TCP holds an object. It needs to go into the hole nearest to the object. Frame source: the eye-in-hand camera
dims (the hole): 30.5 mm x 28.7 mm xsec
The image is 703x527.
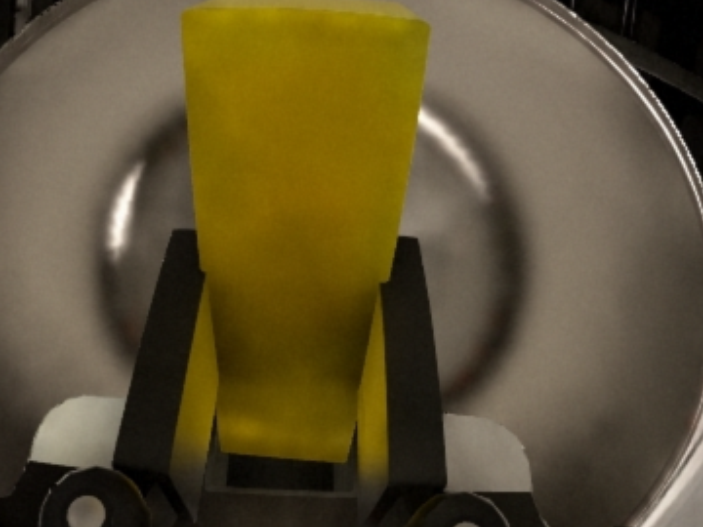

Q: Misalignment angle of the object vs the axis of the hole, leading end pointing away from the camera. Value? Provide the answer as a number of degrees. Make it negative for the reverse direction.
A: -10

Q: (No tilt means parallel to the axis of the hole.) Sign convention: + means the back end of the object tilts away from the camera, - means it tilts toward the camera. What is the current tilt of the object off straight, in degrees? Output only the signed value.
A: +10

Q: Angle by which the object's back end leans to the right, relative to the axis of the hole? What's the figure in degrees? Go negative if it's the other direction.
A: -1

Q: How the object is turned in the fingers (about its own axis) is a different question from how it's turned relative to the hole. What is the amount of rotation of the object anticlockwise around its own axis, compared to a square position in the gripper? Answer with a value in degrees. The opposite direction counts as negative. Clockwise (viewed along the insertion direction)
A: -1

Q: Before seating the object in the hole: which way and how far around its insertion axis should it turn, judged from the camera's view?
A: counterclockwise 3°

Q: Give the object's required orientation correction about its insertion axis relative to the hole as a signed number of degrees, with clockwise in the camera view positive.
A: -3°

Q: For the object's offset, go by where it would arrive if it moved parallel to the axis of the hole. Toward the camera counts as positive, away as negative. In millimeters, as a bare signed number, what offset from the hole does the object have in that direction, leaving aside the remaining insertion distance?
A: -2.0

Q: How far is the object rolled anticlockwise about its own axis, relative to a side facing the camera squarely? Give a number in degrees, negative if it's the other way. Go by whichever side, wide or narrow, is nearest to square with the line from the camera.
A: -2
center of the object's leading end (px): [287, 412]
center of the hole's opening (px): [284, 428]
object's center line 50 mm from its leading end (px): [299, 206]
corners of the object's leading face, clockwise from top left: [236, 367], [346, 376], [346, 464], [220, 453]
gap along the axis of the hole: 4.0 mm
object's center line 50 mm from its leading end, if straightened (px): [302, 243]
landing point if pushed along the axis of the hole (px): [287, 420]
